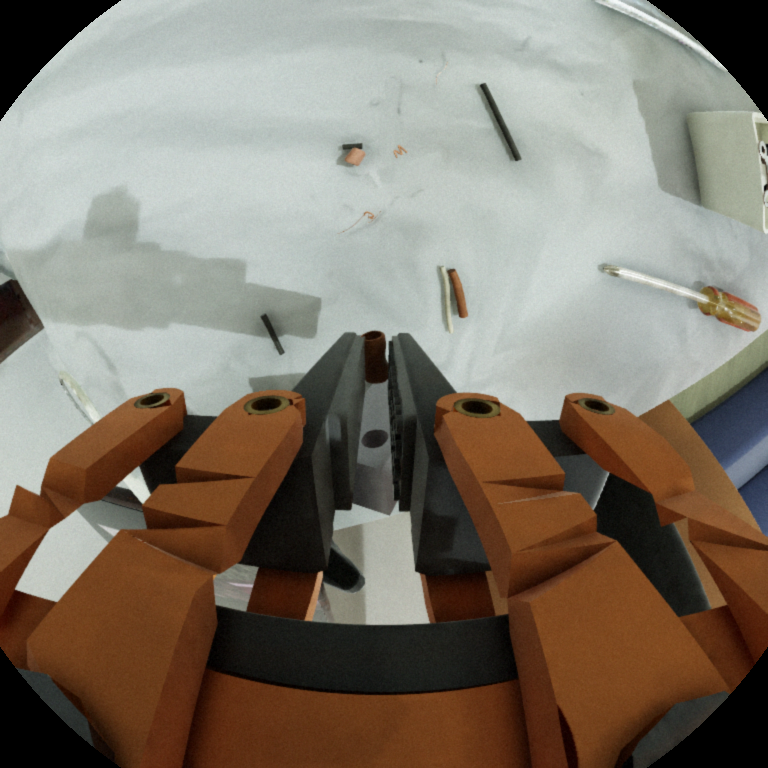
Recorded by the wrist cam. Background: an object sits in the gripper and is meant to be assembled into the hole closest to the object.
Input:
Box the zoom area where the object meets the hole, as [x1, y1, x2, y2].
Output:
[280, 310, 470, 500]
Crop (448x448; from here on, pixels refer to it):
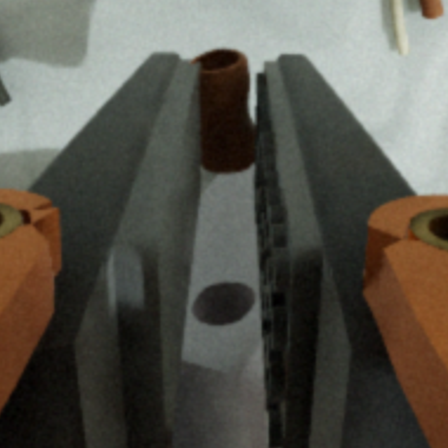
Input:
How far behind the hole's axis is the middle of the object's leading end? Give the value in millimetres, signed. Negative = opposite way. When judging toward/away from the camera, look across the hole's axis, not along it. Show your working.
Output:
Leading end at (230, 162), hole at (224, 303)
Gap along the axis ≈ 24.9 mm
Pushed straight in, it lands at (248, 281)
Its miss has a component of 17.1 px away from the viewer
Scale that way ≈ 4.07 px/mm
Offset = 17.1 / 4.07 = 4.2 mm
Answer: +4.2
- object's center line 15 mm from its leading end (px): (219, 75)
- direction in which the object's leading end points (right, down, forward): [0.09, 0.81, 0.58]
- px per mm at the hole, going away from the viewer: 4.2
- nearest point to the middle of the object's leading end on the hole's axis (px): (202, 183)
